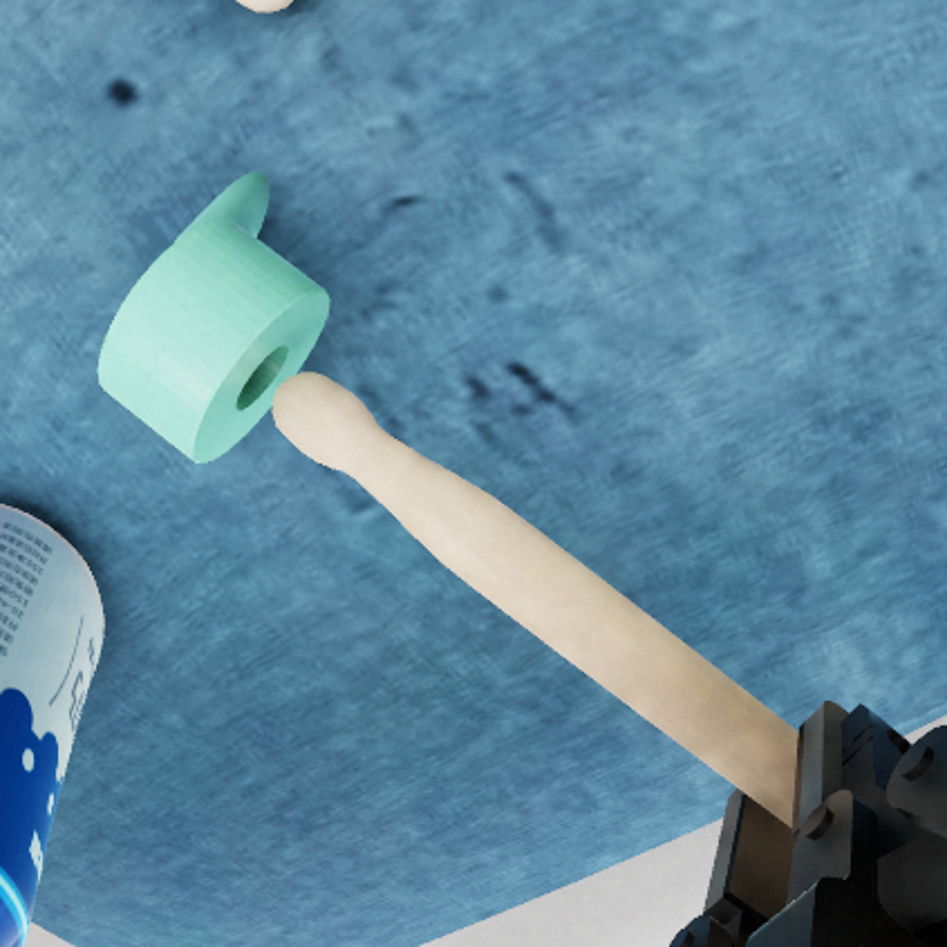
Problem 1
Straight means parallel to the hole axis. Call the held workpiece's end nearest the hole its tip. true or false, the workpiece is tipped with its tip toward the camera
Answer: false
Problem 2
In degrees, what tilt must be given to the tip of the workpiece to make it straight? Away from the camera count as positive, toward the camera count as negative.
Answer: -8.5°
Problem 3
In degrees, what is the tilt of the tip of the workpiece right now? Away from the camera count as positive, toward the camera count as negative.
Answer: +8.5°
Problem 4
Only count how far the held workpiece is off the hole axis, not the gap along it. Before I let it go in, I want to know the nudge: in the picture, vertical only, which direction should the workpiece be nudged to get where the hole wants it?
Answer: Down
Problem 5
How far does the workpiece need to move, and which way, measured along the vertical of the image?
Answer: 0.7 mm toward the bottom
